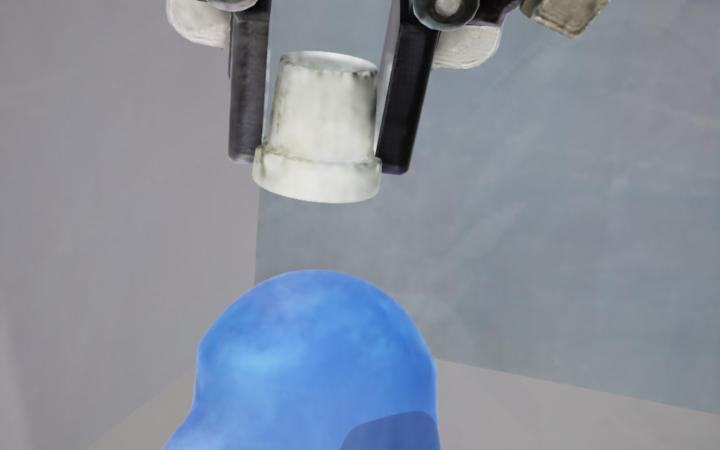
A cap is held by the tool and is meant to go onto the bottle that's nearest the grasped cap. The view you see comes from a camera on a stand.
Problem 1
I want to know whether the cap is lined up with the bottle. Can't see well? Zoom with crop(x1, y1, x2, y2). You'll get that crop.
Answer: crop(140, 10, 490, 360)
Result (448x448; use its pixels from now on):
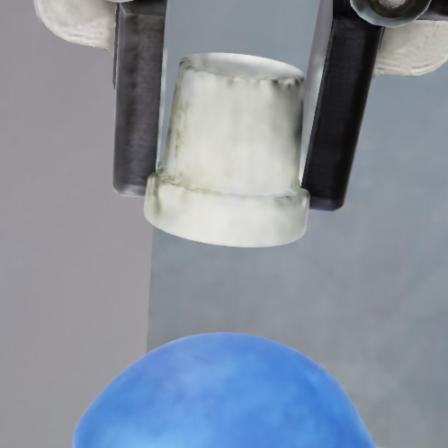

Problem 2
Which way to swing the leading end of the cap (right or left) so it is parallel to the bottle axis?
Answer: right

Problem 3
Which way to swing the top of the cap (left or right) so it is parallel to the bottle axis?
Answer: left

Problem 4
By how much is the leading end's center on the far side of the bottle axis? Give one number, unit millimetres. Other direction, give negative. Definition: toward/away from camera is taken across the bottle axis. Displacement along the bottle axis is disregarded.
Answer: -7

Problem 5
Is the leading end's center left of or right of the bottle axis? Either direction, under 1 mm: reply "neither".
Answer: neither

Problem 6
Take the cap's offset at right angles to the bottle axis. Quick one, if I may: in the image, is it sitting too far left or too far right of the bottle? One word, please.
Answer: left

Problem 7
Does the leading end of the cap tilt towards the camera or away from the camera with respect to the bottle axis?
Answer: away

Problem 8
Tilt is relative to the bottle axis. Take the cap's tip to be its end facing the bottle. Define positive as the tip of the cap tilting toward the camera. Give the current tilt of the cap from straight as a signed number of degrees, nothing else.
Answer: -2

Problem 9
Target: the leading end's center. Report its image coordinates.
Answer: (224, 222)

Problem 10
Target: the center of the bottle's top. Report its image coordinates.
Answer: (222, 340)

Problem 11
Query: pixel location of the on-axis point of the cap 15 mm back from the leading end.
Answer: (235, 129)

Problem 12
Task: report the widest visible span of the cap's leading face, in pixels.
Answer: 163 px

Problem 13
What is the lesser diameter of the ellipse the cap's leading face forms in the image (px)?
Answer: 46 px

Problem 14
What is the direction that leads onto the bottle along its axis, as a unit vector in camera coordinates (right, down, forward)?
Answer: [-0.07, 0.96, 0.28]

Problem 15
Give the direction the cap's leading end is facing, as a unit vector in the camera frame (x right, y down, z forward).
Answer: [-0.12, 0.94, 0.31]

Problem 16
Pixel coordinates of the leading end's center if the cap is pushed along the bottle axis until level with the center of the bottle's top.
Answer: (216, 354)

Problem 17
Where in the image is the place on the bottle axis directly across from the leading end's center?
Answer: (230, 211)

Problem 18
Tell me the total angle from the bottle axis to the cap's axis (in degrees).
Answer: 4°
